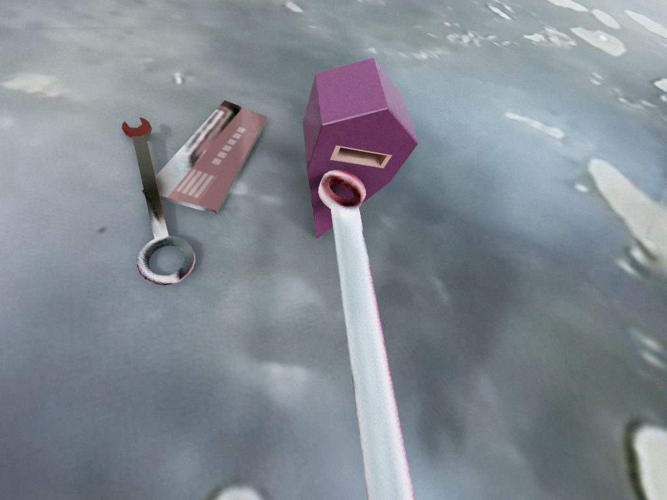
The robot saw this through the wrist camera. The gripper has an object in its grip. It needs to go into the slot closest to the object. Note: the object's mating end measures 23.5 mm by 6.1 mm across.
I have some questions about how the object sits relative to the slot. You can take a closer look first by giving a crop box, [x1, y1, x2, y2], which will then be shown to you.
[230, 110, 450, 330]
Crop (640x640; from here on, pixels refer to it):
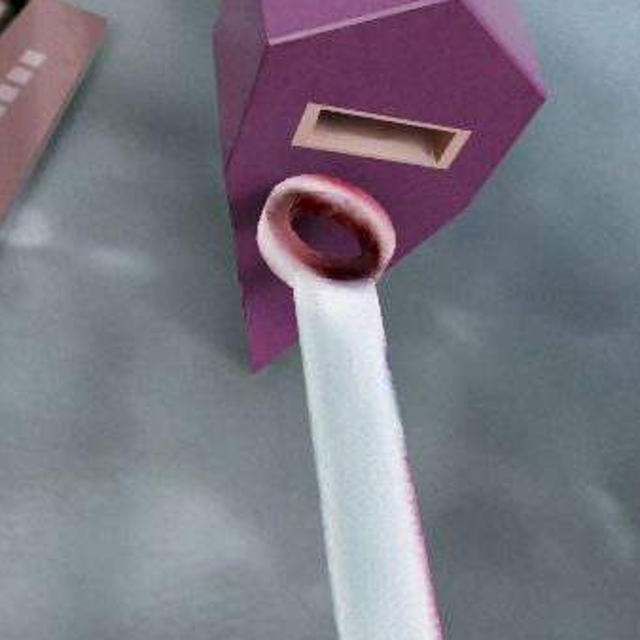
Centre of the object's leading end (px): (318, 187)
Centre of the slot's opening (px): (381, 138)
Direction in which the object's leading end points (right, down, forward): [-0.11, -0.85, 0.51]
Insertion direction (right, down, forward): [-0.11, -0.89, 0.44]
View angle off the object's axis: 45°
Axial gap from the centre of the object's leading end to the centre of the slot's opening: 0.0026 m
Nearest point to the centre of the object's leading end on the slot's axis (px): (384, 149)
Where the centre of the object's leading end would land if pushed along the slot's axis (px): (316, 176)
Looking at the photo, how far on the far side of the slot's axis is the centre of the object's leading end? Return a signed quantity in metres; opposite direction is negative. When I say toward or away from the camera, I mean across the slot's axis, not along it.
0.0061
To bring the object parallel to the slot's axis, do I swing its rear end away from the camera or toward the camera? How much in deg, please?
Away, 5°
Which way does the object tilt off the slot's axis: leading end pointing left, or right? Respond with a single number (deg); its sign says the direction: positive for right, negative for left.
-1
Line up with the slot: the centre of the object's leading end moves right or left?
Right
